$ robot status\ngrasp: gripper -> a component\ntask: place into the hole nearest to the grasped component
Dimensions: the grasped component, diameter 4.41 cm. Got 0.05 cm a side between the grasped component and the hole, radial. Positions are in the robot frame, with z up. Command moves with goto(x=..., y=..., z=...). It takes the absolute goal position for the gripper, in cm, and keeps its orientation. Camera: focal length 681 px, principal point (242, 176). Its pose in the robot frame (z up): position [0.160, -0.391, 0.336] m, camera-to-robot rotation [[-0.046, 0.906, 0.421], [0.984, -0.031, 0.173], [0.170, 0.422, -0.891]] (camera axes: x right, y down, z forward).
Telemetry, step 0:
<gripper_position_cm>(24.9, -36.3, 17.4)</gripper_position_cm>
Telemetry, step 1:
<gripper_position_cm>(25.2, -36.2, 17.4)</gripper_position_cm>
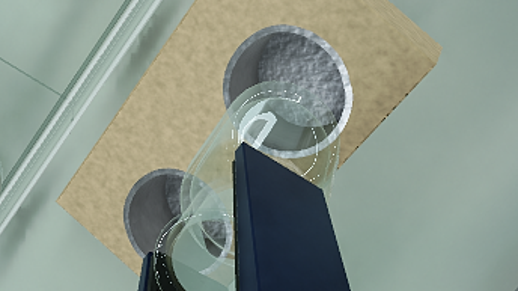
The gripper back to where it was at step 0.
goto(x=24.9, y=-36.3, z=17.4)
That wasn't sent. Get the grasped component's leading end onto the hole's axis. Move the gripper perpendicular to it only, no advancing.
goto(x=23.9, y=-36.4, z=17.2)
